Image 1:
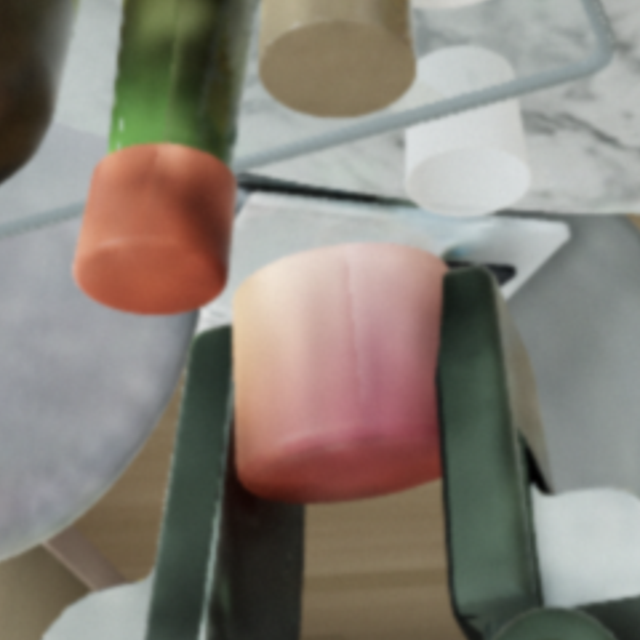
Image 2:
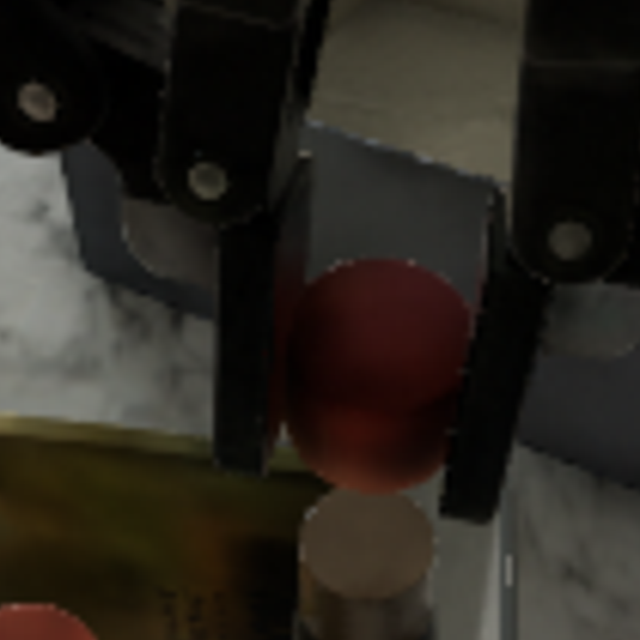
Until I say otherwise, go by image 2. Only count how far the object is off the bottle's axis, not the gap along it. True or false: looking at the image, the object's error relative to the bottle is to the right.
True
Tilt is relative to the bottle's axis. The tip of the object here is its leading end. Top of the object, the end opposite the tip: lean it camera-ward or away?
Away
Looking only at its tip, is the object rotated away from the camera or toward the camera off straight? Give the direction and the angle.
Away from the camera, 7.0°
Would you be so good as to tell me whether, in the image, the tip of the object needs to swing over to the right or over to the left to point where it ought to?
It needs to swing 3.5° over to the right.
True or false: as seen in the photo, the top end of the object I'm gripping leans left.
False
